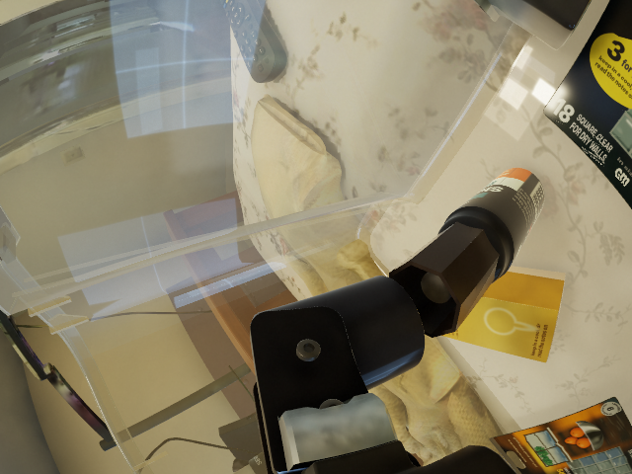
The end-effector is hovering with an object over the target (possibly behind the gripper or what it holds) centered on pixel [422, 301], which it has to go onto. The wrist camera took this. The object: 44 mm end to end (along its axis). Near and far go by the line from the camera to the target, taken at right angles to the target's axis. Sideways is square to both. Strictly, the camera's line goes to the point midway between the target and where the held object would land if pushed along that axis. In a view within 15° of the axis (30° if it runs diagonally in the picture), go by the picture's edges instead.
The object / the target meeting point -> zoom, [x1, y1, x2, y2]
[310, 190, 500, 380]
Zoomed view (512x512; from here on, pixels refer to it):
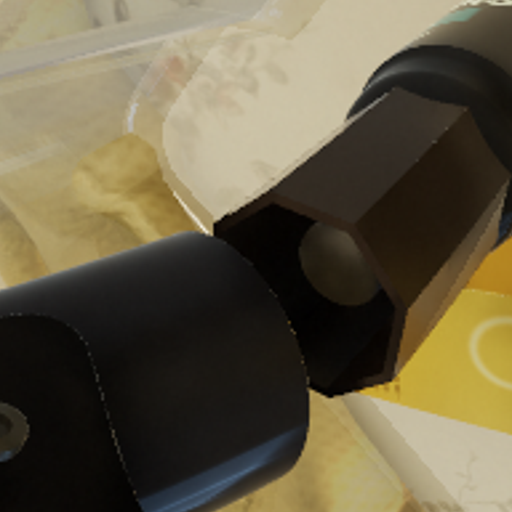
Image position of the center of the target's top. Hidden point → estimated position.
[302, 301]
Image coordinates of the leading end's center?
[219, 359]
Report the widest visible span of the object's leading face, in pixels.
266 px
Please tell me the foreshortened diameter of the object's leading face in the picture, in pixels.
140 px
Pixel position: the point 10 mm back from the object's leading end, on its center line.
[153, 387]
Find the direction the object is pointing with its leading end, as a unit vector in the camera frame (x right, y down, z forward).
[0.91, -0.21, 0.37]
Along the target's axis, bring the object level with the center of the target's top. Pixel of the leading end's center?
[243, 338]
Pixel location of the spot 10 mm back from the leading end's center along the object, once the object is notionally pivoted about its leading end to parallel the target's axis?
[167, 404]
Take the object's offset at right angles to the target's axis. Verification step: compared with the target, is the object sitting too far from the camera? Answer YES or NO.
YES
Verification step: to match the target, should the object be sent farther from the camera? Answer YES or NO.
NO
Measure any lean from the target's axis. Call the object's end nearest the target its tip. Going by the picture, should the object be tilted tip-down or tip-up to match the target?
tip-up
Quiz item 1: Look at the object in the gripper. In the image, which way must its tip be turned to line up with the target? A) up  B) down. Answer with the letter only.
A
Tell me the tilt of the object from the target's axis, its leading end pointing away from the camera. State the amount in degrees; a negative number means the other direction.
-2.2
